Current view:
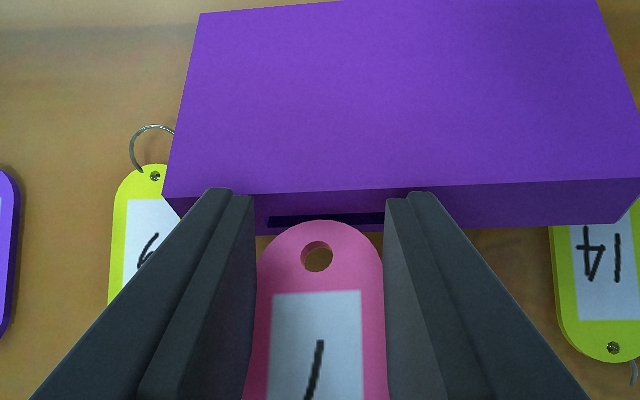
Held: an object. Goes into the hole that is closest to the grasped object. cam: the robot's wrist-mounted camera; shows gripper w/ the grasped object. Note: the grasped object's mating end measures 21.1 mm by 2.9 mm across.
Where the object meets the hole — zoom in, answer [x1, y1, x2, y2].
[100, 80, 420, 400]
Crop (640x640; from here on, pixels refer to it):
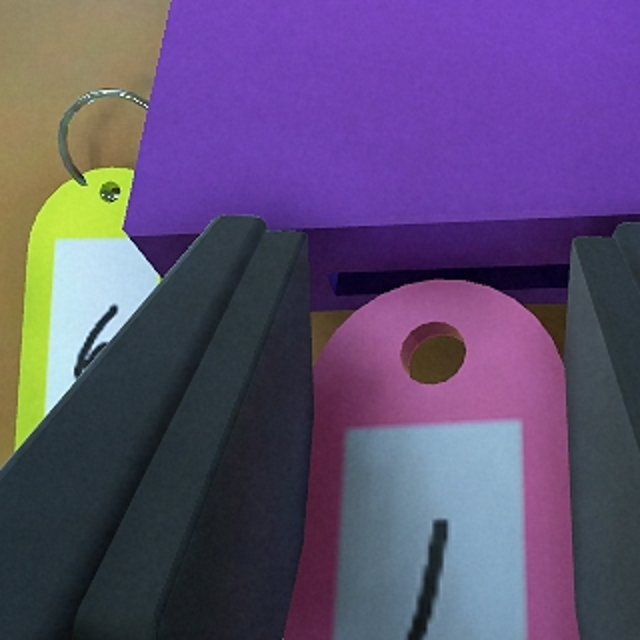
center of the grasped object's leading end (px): (438, 286)
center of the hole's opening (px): (458, 280)
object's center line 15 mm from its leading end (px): (434, 464)
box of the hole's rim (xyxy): [324, 263, 590, 295]
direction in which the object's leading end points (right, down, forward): [0.02, -0.88, 0.47]
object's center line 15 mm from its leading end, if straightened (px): (433, 462)
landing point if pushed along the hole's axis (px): (438, 269)

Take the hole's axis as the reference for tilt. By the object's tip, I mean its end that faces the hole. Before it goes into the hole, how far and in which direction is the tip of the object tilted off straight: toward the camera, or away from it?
2° toward the camera

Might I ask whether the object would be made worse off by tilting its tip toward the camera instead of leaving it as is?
Yes

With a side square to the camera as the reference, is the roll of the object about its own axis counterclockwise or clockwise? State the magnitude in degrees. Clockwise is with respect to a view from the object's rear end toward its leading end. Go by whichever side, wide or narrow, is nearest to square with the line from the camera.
13° counterclockwise

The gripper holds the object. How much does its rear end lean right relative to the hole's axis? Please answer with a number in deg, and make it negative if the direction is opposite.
1

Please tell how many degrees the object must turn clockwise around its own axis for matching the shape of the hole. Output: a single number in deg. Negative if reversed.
5

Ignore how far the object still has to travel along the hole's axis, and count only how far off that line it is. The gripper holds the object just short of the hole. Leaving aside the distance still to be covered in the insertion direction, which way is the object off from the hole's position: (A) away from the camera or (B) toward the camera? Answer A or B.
B
